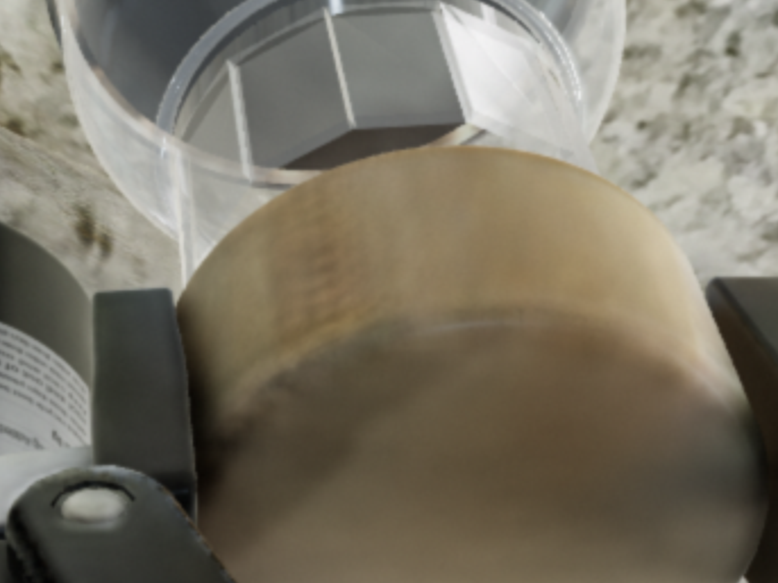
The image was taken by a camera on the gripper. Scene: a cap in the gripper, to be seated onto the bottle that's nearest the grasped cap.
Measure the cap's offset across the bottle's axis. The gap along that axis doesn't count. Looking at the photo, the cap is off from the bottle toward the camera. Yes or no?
Yes

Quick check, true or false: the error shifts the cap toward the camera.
True

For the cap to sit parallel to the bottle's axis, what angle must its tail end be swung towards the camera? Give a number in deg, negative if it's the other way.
-1

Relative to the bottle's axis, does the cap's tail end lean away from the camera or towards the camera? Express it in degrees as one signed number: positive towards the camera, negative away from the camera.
1

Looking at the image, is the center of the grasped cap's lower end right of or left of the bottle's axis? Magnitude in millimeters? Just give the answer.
right, 1.0 mm

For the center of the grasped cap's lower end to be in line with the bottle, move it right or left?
left

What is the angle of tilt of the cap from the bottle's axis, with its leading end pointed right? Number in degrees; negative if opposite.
1
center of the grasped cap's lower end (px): [429, 361]
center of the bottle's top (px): [401, 291]
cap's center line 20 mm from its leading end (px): [465, 521]
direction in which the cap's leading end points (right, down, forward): [-0.03, -0.59, 0.81]
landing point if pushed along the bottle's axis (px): [407, 273]
